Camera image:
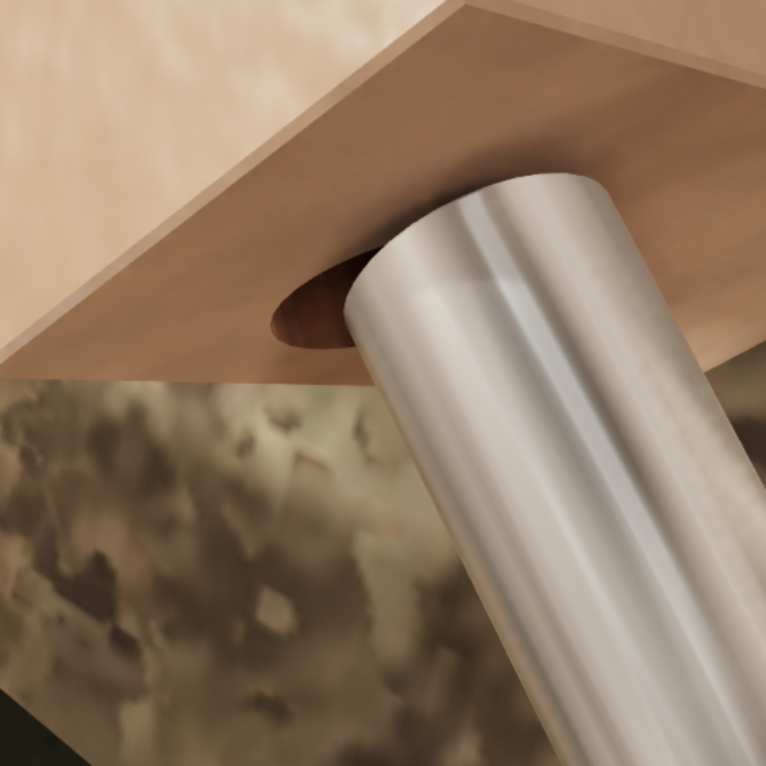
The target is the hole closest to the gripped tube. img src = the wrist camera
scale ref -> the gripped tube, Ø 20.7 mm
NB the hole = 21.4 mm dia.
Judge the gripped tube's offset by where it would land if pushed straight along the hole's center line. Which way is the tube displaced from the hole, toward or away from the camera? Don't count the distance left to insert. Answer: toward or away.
toward
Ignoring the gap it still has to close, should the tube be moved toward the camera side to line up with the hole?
No
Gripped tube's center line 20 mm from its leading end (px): (605, 511)
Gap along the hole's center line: 3.4 mm
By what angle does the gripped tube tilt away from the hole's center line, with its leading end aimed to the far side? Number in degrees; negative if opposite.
5
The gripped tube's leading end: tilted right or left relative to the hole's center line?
Left
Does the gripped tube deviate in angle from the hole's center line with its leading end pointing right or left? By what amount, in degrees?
7° left
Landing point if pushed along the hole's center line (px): (462, 216)
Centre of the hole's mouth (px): (402, 291)
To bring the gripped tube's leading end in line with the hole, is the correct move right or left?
Left
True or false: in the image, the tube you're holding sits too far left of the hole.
False
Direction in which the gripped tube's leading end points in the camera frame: [-0.38, -0.77, 0.52]
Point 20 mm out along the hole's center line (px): (481, 539)
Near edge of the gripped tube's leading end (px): (457, 194)
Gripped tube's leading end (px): (476, 258)
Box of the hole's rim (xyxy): [270, 227, 533, 349]
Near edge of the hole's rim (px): (383, 245)
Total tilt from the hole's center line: 9°
